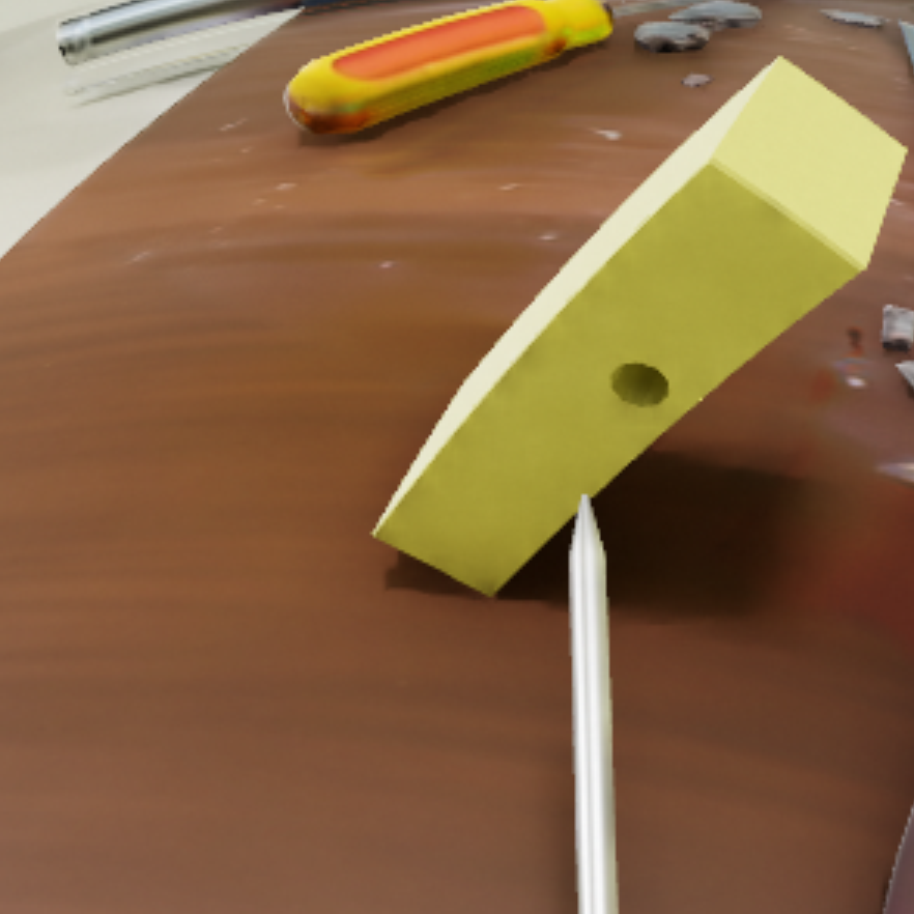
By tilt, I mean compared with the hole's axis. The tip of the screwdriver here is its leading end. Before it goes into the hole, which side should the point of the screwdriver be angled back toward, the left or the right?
It should be angled back toward the right.
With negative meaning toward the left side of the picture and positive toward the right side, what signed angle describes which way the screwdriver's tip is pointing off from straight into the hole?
-19°
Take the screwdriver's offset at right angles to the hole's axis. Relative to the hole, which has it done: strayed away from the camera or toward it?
toward
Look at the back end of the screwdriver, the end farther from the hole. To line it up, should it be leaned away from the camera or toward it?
Toward it
